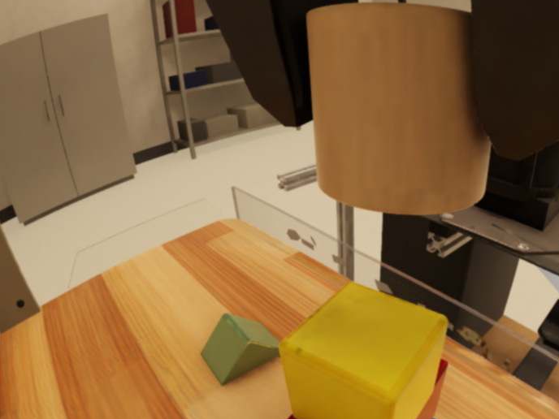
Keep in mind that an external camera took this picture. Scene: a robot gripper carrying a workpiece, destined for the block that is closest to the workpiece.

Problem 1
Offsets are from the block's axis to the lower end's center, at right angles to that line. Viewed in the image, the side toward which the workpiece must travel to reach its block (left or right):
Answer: Left

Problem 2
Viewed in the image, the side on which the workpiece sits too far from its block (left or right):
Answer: Right

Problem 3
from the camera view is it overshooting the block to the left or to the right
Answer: to the right

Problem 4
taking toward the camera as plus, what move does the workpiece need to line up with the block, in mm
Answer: +1.0 mm

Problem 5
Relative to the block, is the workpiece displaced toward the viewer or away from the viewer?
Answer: Away from the viewer

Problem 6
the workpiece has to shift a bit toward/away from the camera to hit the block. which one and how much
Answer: toward, 1.0 mm
